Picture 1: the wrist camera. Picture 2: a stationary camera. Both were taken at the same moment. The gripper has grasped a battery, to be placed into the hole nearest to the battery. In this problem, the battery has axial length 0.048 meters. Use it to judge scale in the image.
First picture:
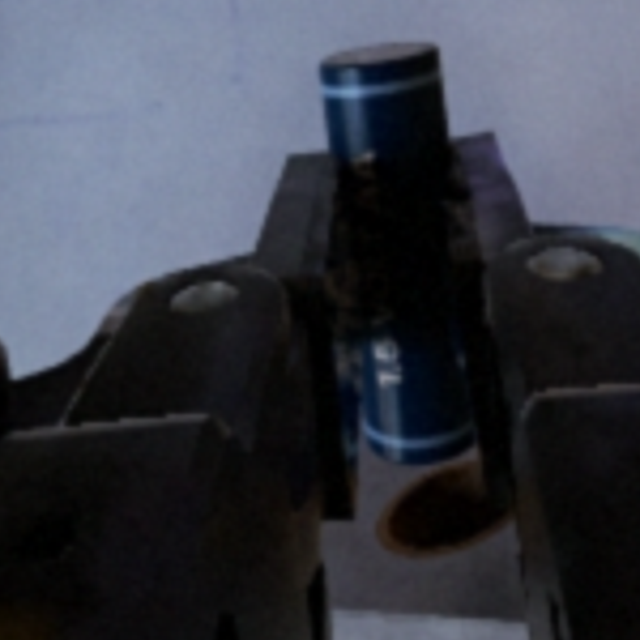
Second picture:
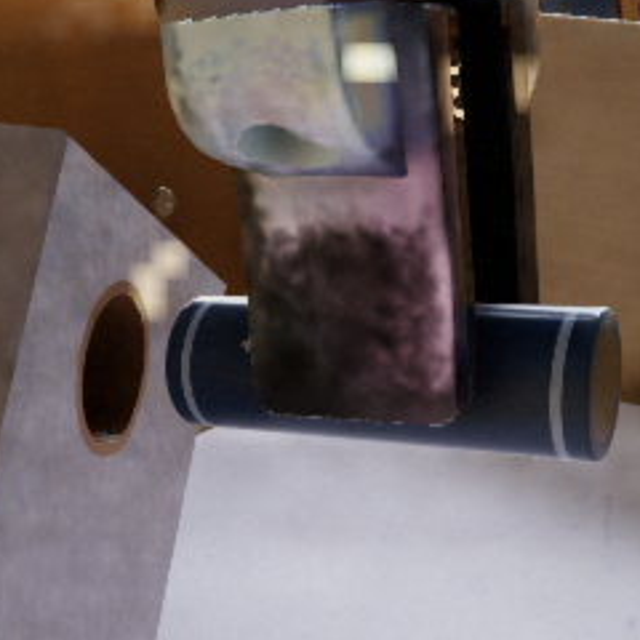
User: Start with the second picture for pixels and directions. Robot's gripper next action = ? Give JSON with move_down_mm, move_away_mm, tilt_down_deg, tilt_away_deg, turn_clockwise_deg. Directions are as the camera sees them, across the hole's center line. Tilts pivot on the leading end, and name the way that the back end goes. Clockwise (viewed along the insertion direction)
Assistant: {"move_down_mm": 2.3, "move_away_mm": 0.5, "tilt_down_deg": 3, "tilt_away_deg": 15, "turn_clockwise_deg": 0}
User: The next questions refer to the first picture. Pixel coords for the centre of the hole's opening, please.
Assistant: [452, 503]
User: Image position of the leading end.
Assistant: [423, 439]
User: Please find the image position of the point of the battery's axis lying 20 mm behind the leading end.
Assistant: [403, 281]
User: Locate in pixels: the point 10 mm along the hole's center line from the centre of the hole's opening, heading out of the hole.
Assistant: [423, 424]
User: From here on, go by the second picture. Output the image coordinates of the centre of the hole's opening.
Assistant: [115, 370]
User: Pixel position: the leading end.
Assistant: [193, 361]
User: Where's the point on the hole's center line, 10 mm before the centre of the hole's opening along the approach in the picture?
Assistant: [198, 382]
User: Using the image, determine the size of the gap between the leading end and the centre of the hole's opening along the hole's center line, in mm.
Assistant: 9
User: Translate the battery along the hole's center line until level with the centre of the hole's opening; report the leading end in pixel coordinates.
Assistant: [116, 350]
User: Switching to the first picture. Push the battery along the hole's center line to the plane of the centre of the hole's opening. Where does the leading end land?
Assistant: [450, 514]
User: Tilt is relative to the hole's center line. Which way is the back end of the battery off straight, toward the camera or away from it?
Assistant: Toward the camera, by 10°.
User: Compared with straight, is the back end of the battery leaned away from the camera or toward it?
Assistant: Toward the camera
